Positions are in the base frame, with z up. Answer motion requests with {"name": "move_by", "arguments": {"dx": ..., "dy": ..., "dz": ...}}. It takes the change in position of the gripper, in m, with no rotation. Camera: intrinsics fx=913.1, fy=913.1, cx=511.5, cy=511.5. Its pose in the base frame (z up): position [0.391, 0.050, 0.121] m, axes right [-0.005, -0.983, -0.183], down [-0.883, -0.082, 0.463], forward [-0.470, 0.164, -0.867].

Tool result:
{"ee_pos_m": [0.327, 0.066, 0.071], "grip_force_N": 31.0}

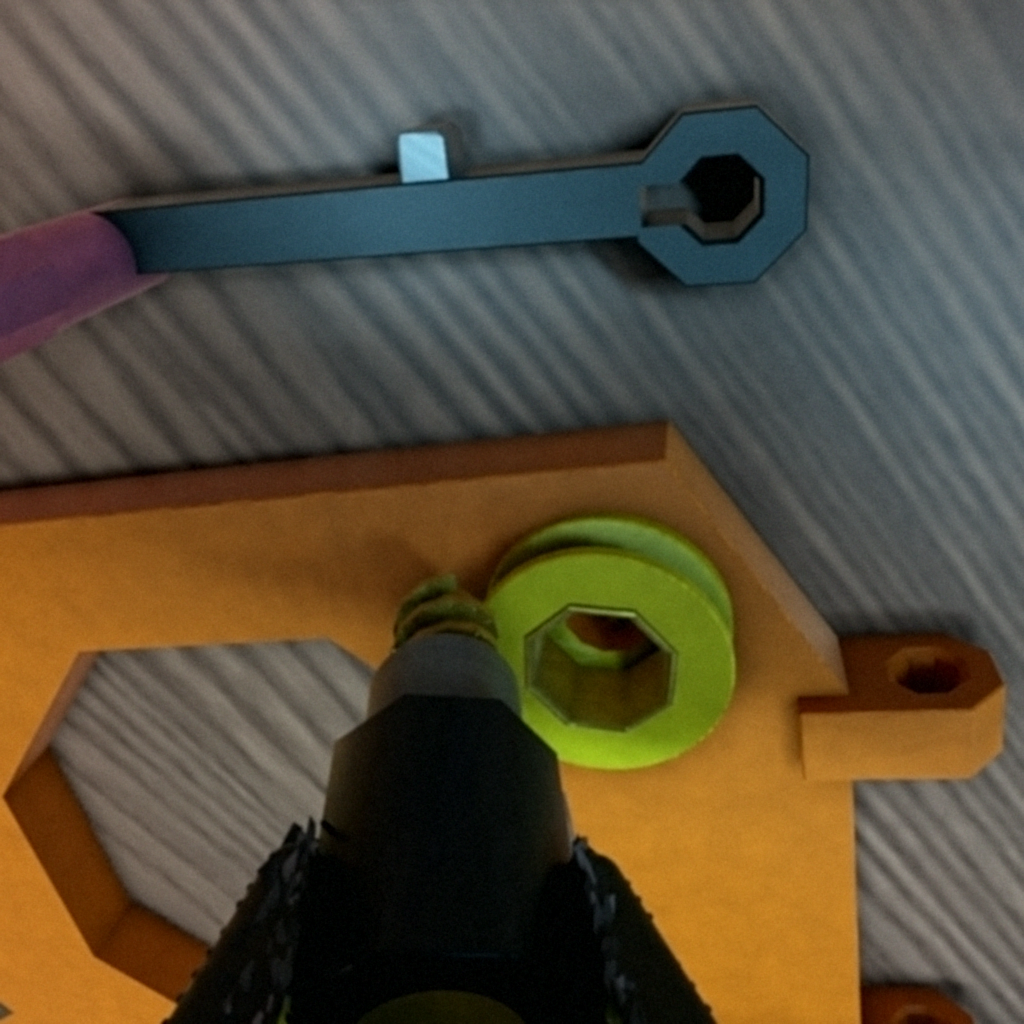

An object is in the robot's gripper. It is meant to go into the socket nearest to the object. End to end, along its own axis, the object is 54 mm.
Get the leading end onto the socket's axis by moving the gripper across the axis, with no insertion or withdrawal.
{"name": "move_by", "arguments": {"dx": -0.010, "dy": -0.018, "dz": 0.000}}
